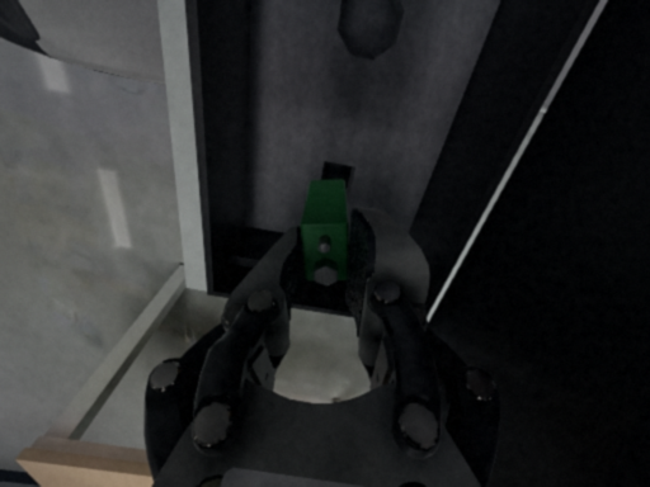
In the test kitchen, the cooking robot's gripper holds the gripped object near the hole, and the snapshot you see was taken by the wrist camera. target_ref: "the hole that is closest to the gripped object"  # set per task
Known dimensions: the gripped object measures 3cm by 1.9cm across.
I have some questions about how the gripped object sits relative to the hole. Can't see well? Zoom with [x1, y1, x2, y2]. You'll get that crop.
[260, 120, 440, 300]
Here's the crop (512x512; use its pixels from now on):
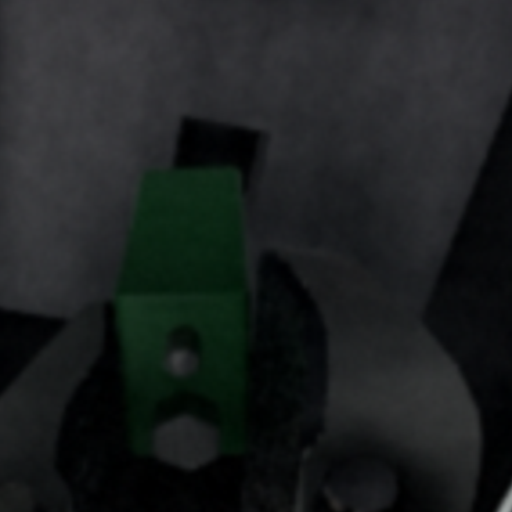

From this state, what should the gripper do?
Twist the gripped object 12° clockwise, as seen from its rear end. Shift the gripped object 3.9 mm to the right and 2.7 mm further from the camera. Then push it straight in.

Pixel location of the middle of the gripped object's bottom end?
x=192, y=238

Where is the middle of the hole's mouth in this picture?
x=213, y=189

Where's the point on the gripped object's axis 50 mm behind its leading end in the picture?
x=185, y=381

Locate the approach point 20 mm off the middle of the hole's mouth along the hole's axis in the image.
x=212, y=223

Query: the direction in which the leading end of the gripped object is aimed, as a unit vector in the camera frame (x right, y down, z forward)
[0.03, -0.54, 0.84]

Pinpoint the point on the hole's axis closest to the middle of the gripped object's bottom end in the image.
x=211, y=251

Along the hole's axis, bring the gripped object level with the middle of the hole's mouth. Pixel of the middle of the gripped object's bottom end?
x=197, y=177
